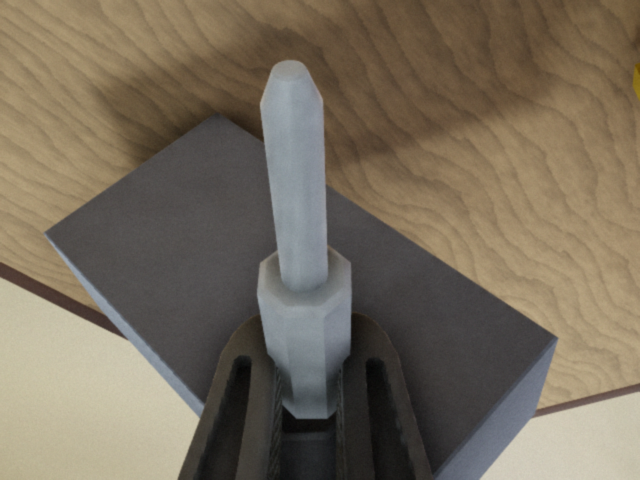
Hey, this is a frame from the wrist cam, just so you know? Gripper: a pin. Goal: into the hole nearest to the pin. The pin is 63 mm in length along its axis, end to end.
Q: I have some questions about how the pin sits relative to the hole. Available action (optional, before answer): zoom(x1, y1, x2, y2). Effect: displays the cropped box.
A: zoom(140, 110, 510, 480)
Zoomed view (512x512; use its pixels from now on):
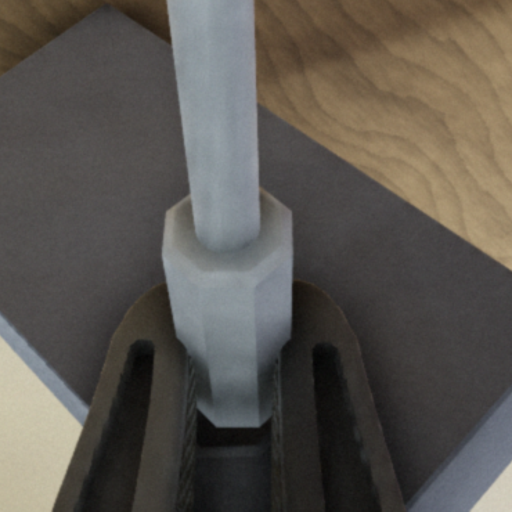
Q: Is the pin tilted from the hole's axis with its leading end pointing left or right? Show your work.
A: Leading end at (239, 383)
50 mm back along its center line: (216, 85)
If it were straight, that would be at (145, 97)
The difference has a component of 71.1 px right
At about 13.09 px/mm, that's 71.1 / 13.09 = 5.4 mm
Its back end leans asin(5.4 / 50) = 6° that way, so its leading end points left
Answer: Left
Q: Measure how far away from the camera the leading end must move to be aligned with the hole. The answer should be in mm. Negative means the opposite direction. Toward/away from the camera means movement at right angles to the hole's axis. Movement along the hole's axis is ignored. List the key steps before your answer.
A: Leading end at (239, 383), hole at (230, 383)
Gap along the axis ≈ 5.4 mm
Pushed straight in, it lands at (245, 402)
Its miss has a component of 23.1 px towards the camera
Scale that way ≈ 7.29 px/mm
Offset = 23.1 / 7.29 = 3.2 mm
Answer: +3.2
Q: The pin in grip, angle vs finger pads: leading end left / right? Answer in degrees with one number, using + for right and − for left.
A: 0
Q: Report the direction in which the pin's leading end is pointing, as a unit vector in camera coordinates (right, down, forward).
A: [0.03, 0.63, 0.77]
